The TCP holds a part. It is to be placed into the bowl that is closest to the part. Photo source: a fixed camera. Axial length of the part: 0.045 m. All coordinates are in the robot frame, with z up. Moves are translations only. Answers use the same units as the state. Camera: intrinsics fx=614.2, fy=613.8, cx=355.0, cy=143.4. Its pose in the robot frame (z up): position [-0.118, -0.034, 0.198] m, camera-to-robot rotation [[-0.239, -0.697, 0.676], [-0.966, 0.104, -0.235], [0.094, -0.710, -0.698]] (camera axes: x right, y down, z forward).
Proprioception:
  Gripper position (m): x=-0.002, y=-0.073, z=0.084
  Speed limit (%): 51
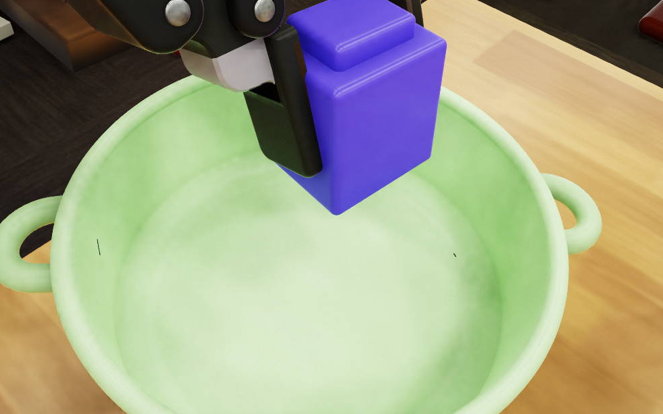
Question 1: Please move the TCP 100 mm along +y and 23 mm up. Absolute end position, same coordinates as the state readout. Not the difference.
x=-0.002, y=0.027, z=0.107
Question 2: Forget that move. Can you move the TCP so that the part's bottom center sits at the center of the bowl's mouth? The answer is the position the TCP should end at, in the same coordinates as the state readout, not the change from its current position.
x=0.003, y=-0.067, z=0.060
